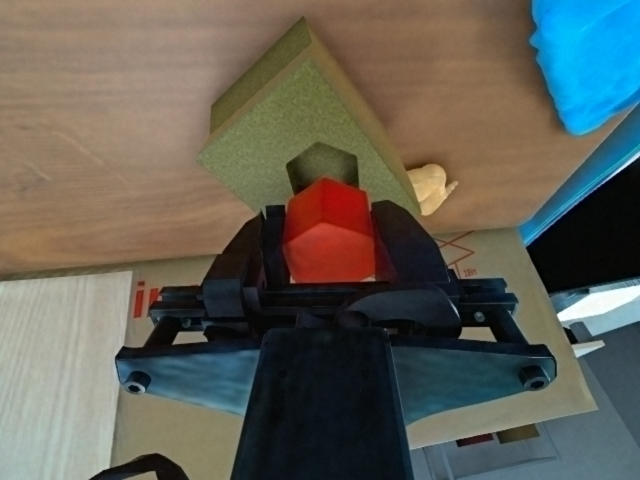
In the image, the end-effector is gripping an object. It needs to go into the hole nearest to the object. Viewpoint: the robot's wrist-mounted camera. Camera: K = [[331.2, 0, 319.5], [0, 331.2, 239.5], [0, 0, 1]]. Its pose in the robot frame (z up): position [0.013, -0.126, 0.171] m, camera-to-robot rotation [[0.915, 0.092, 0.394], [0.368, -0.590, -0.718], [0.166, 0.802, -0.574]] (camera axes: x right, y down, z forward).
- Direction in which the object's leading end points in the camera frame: [0.02, -0.68, 0.74]

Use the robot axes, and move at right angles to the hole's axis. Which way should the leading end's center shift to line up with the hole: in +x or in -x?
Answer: -x

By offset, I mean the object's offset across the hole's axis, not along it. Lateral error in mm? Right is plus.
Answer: 3 mm

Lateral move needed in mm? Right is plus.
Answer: -3 mm
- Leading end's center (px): (329, 213)
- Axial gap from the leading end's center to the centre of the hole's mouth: 24 mm
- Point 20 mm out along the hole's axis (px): (322, 203)

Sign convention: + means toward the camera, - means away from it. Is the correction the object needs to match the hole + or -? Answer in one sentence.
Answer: The correction is +.

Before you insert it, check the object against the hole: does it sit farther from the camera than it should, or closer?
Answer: Farther
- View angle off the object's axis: 38°
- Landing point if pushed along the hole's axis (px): (330, 181)
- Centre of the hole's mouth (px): (323, 177)

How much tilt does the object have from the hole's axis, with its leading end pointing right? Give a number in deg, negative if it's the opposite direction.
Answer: 0

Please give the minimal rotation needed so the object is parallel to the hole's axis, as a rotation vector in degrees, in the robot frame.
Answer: [-1, 0, 0]
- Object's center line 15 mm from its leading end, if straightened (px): (329, 238)

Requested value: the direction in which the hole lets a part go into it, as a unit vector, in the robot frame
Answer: [0.26, -0.13, -0.96]

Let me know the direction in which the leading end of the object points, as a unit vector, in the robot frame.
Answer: [0.25, -0.12, -0.96]
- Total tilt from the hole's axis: 1°
